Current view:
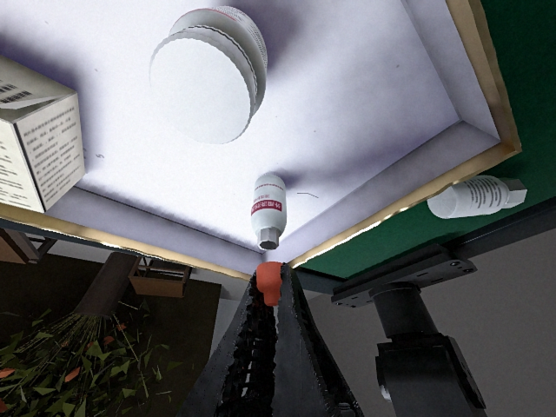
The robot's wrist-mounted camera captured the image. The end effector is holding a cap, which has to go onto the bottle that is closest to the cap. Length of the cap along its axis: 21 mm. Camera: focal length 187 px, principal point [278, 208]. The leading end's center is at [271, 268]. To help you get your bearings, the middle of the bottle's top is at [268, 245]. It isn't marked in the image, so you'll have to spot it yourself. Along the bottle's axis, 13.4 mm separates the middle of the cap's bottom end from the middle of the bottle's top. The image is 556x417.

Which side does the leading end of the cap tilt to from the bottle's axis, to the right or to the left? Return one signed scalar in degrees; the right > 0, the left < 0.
-1
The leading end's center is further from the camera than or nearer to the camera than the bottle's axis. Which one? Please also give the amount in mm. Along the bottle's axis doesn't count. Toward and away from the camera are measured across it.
further, 4.6 mm
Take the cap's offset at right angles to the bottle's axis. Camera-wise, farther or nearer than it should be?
Farther
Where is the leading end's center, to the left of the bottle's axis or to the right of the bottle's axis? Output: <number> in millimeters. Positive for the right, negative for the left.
2.3
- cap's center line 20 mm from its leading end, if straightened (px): [271, 302]
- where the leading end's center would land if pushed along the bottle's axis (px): [271, 248]
